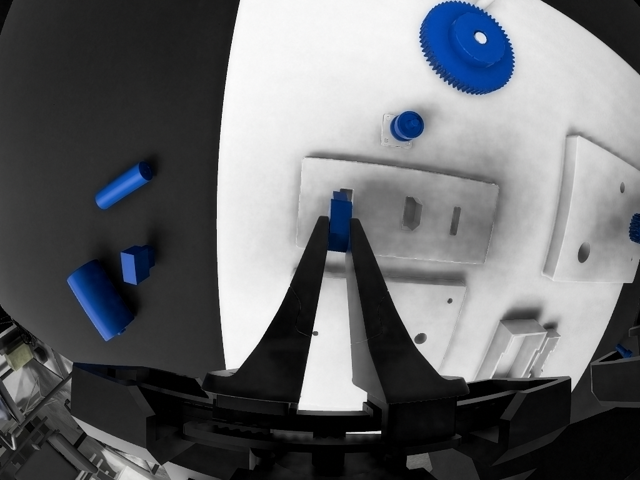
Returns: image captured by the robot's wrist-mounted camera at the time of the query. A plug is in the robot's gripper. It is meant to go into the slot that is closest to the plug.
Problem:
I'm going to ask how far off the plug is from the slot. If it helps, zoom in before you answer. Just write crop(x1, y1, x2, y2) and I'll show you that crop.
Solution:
crop(310, 170, 410, 270)
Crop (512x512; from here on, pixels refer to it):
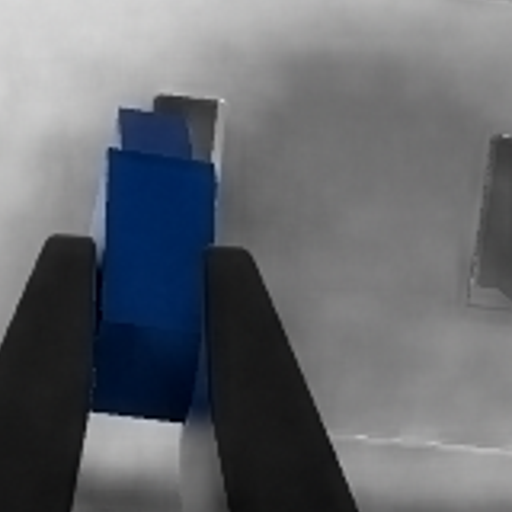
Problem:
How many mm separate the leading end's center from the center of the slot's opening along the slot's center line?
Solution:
Hard to tell when looking along the axis: about 4 to 20 mm. A side view would help.
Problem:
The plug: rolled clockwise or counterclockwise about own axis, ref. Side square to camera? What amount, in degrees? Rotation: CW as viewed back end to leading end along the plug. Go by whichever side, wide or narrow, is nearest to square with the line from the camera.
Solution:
13° clockwise
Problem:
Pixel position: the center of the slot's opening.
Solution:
(181, 189)
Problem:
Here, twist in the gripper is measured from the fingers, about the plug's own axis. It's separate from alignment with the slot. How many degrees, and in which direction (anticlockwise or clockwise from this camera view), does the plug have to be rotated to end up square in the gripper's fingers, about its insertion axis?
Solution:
6°, anticlockwise
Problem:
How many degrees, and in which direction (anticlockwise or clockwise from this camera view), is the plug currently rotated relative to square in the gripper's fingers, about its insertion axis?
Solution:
6°, clockwise
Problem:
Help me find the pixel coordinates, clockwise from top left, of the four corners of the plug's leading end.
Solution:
(119, 107), (188, 117), (149, 275), (85, 266)
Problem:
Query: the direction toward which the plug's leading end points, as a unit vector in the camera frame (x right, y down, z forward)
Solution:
[0.02, -0.64, 0.77]
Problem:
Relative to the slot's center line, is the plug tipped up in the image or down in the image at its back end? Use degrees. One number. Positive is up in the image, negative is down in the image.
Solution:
-25
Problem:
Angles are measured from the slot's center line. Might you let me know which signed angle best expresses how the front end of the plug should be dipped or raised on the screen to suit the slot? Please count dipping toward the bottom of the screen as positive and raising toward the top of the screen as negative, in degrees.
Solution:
+25°
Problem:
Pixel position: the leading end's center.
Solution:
(135, 194)
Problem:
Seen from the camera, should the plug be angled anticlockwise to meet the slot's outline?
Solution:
Yes
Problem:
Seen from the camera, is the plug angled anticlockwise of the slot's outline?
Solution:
No
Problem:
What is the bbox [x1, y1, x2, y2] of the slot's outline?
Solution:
[135, 93, 227, 284]
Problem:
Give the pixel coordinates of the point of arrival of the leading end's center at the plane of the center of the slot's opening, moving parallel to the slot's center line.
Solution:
(132, 176)
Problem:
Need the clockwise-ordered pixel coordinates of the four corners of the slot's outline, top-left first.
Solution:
(154, 93), (227, 100), (206, 284), (135, 277)
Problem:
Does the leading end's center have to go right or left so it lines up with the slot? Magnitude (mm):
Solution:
5.1 mm right
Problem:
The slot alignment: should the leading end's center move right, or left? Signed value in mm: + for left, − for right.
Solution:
-5.1
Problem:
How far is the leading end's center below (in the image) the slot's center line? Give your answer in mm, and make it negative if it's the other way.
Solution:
-1.4
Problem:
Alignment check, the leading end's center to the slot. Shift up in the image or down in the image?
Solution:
Down
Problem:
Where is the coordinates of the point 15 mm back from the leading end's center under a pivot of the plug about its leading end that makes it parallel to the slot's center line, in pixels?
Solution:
(138, 220)
